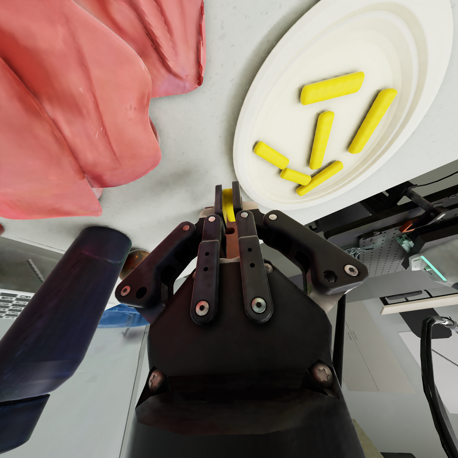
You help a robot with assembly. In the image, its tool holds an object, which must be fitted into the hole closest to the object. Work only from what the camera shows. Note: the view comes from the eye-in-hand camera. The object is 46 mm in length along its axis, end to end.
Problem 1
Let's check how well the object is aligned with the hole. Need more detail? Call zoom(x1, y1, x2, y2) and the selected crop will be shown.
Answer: zoom(190, 150, 290, 250)
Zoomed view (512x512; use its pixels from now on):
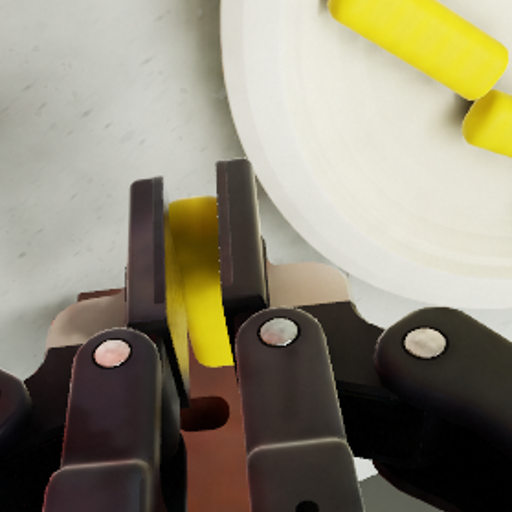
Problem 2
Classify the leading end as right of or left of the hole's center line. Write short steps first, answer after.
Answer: Leading end at [223, 353], hole at [202, 413]
Gap along the axis ≈ 17.4 mm
Pushed straight in, it lands at [232, 401]
Its miss has a component of 31.9 px right
Scale that way ≈ 4.13 px/mm
Offset = 31.9 / 4.13 = 7.7 mm
Final answer: Right
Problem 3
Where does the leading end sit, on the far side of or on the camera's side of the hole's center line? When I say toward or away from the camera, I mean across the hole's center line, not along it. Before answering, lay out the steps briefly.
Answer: Leading end at [223, 353], hole at [202, 413]
Gap along the axis ≈ 17.4 mm
Pushed straight in, it lands at [232, 401]
Its miss has a component of 5.5 px away from the camera
Scale that way ≈ 3.21 px/mm
Offset = 5.5 / 3.21 = 1.7 mm
Final answer: Far side
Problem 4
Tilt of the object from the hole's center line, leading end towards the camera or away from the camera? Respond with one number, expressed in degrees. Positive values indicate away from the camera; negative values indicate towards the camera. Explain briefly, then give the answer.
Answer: Leading end at [223, 353]
30 mm back along its center line: [204, 267]
If it were straight, that would be at [204, 250]
The difference has a component of 15.0 px towards the camera
At about 3.38 px/mm, that's 15.0 / 3.38 = 4.4 mm
Its back end leans asin(4.4 / 30) = 8° that way, so its leading end points away from the camera
Final answer: 8
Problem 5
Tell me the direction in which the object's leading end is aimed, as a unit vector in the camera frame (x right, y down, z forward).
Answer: [0.14, 0.50, 0.86]
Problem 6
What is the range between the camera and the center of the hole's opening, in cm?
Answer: 18.5 cm
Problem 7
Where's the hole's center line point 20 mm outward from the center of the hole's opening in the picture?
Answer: [189, 358]
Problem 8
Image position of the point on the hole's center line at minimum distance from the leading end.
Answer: [190, 366]
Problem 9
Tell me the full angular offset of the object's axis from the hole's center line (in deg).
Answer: 9°
